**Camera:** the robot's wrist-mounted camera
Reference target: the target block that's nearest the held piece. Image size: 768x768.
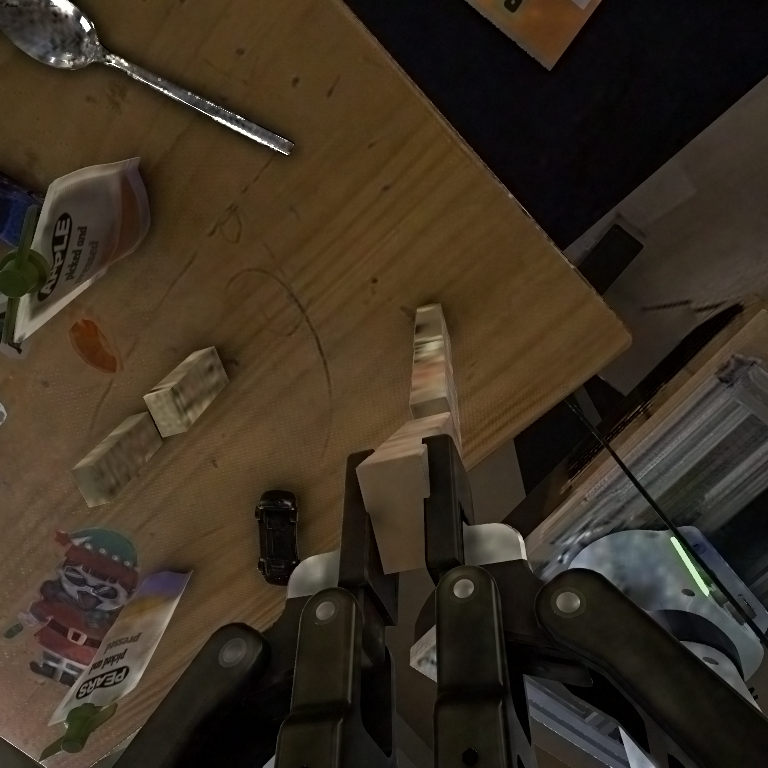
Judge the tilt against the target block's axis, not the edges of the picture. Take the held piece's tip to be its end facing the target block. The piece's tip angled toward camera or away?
away
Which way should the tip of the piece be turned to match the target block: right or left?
Left
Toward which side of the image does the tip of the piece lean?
Right
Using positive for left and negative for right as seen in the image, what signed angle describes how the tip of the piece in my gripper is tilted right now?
-6.0°
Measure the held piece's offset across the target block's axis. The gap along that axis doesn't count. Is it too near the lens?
Yes
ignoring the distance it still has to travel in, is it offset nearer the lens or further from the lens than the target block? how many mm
nearer the lens, 8 mm
